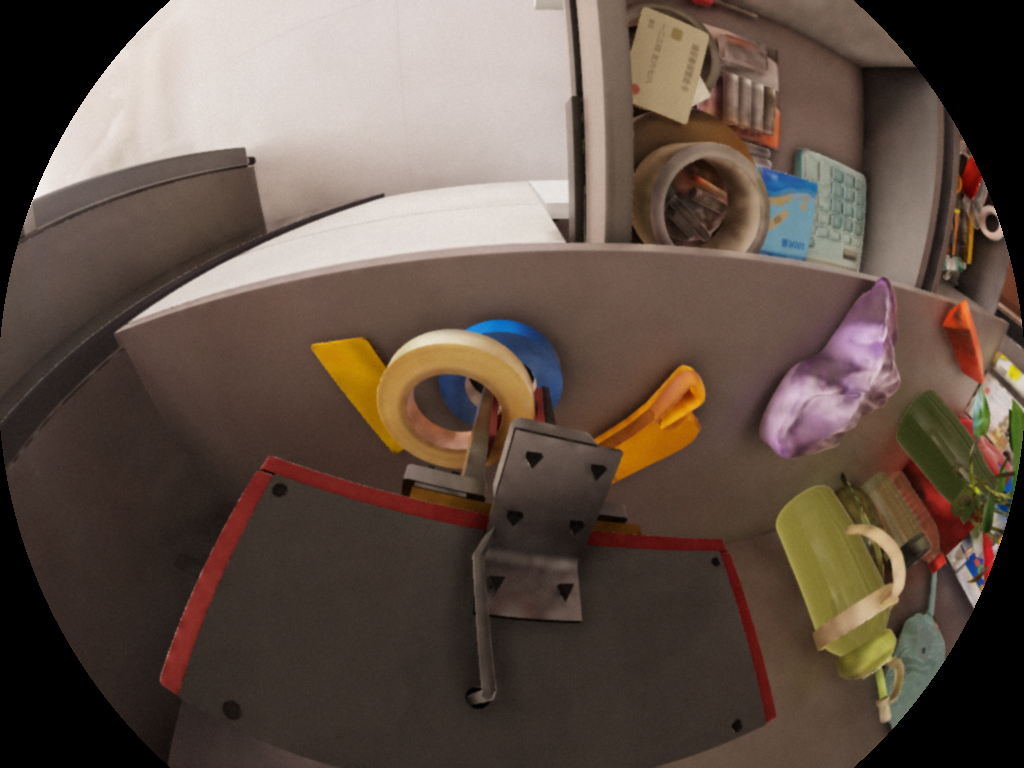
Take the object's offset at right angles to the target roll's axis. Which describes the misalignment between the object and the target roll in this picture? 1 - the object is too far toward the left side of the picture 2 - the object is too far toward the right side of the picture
1
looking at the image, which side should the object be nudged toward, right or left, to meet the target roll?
right
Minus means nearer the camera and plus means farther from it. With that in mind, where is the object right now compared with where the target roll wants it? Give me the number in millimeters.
-13 mm
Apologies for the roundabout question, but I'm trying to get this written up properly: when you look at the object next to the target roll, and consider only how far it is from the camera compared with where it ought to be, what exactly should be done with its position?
Move it farther from the camera
